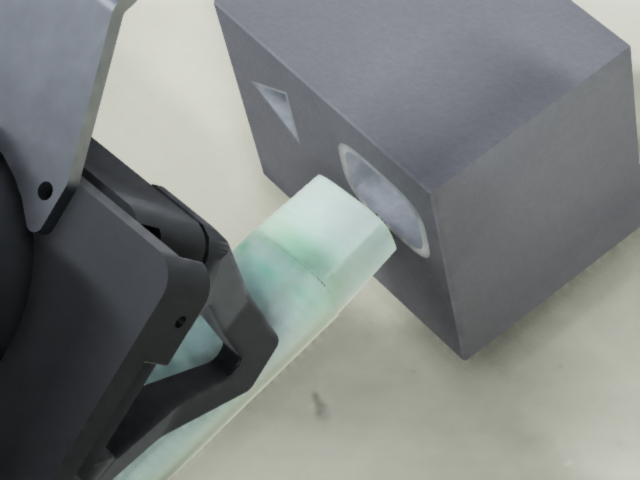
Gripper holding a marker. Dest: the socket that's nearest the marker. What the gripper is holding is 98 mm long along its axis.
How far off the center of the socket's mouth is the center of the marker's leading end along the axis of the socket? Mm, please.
7.3 mm

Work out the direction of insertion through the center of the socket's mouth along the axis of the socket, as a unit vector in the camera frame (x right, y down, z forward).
[0.78, -0.57, 0.27]

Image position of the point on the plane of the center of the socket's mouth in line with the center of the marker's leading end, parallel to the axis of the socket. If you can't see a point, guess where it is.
(381, 194)

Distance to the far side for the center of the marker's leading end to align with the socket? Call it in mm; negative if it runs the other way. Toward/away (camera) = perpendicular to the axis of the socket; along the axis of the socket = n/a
1.7

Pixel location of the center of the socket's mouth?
(383, 200)

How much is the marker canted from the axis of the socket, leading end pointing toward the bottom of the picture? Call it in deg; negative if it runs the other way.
-8

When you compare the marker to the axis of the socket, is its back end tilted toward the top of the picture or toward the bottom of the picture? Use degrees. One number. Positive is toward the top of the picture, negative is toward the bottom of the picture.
-8

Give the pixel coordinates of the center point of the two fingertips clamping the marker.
(220, 327)

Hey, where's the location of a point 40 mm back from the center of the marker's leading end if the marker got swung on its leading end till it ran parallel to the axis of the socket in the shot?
(219, 312)

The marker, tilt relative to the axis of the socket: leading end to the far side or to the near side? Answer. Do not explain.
Near side

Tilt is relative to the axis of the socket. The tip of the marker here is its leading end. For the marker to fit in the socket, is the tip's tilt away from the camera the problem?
No

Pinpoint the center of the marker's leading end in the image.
(357, 212)

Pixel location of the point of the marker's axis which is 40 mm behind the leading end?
(234, 332)

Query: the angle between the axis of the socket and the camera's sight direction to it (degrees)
73°
